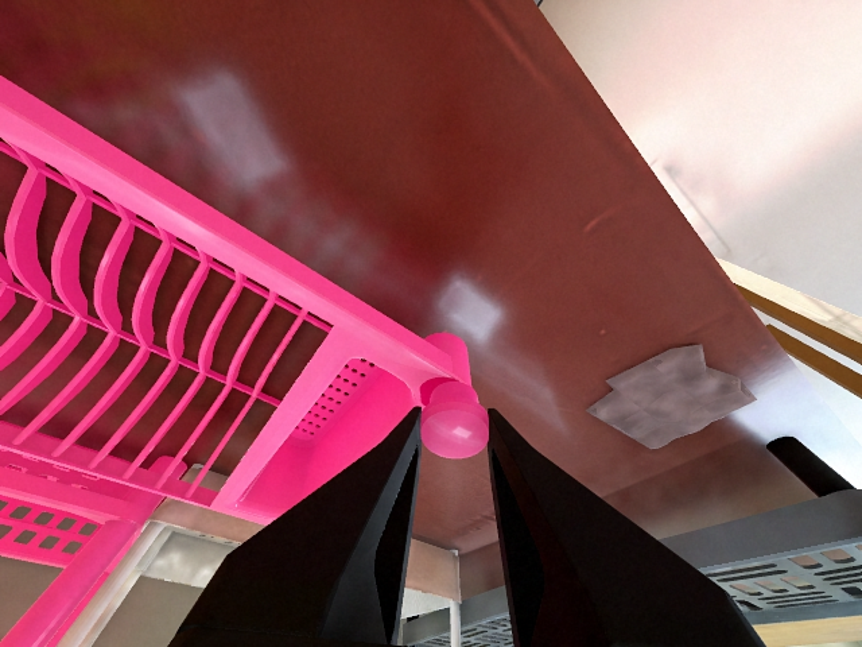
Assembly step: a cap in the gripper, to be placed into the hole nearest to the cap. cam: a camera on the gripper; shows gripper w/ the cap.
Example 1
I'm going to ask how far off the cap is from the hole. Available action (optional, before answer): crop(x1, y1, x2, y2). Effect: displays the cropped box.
crop(380, 360, 520, 500)
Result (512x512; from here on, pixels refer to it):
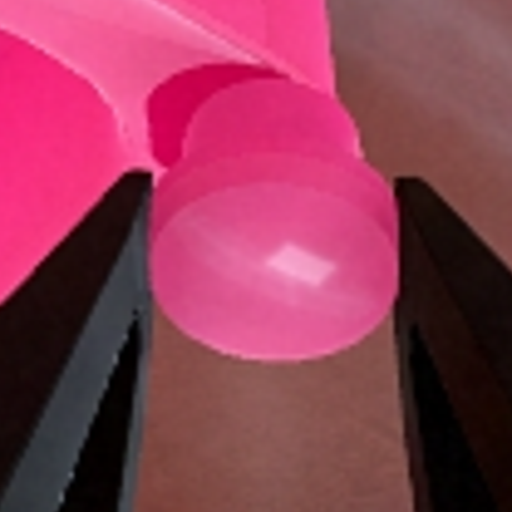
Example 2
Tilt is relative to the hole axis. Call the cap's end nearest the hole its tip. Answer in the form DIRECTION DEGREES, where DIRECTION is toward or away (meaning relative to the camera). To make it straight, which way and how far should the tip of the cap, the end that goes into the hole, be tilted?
toward 7
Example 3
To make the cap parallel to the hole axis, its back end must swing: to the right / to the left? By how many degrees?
Right, 1°
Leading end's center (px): [271, 148]
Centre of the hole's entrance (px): [230, 128]
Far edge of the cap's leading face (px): [271, 212]
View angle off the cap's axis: 42°
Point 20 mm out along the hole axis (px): [231, 266]
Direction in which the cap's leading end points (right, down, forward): [0.07, -0.44, 0.89]
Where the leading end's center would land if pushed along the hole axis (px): [270, 130]
